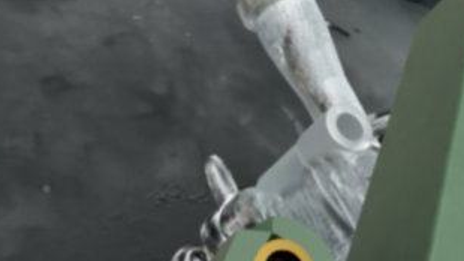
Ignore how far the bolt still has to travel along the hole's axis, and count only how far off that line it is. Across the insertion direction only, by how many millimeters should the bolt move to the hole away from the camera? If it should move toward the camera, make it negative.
-2.7 mm
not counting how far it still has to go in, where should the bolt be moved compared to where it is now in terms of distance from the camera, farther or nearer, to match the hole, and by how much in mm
nearer, 2.7 mm
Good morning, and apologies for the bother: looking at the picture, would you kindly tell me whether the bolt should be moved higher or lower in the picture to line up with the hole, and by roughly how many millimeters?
Higher, by 8.3 mm
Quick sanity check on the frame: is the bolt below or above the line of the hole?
Below
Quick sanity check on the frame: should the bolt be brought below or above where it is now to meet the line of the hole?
Above
